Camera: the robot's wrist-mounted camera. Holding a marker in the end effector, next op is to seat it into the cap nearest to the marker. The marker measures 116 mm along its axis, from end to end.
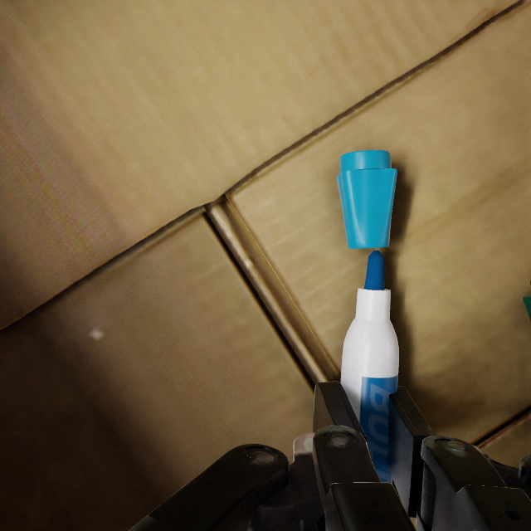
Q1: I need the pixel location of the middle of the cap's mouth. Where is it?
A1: (368, 247)
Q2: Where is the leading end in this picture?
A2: (376, 250)
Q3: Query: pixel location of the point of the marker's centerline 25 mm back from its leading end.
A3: (371, 330)
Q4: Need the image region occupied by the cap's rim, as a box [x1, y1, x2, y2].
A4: [350, 247, 386, 248]
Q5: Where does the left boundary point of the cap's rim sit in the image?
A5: (350, 248)
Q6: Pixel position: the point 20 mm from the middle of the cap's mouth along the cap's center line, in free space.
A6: (370, 312)
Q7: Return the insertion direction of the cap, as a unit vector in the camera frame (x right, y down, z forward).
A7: [-0.04, -1.00, -0.04]
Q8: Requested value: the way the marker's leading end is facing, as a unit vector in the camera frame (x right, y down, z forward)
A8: [0.05, -1.00, -0.05]
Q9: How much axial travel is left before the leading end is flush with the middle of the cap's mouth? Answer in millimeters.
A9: 0.9 mm
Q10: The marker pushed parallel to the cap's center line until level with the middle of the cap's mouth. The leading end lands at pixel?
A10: (376, 247)
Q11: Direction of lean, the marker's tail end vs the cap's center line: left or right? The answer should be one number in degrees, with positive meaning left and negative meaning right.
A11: 5
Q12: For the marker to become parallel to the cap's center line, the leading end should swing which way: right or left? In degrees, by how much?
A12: left, 5 degrees
